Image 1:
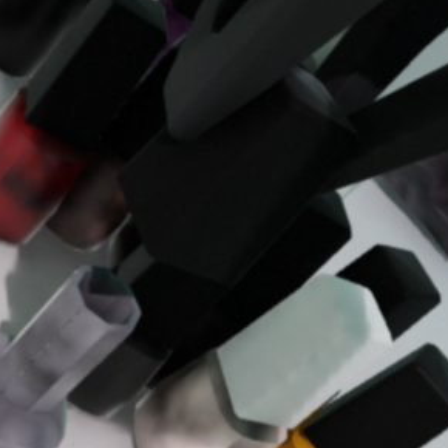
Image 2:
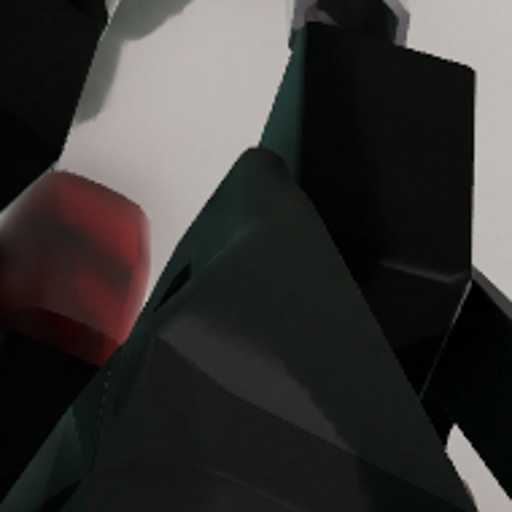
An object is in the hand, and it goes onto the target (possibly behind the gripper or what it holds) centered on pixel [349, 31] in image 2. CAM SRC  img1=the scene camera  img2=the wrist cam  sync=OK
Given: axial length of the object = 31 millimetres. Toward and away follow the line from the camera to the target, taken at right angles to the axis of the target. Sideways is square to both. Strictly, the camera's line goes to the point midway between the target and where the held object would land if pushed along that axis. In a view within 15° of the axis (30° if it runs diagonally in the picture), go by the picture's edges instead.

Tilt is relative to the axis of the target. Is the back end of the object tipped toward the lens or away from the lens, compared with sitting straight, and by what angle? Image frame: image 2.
Away from the lens, 2°
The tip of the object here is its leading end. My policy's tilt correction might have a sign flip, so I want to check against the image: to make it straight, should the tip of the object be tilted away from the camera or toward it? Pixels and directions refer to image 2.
The tip should be tilted away from the camera.
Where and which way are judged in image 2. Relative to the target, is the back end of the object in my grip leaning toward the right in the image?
No
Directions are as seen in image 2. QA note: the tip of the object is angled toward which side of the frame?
Right
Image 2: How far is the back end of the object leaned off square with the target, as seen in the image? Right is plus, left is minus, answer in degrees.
-6°
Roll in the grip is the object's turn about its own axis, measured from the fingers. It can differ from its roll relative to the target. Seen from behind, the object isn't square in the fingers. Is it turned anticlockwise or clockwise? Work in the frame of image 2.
anticlockwise
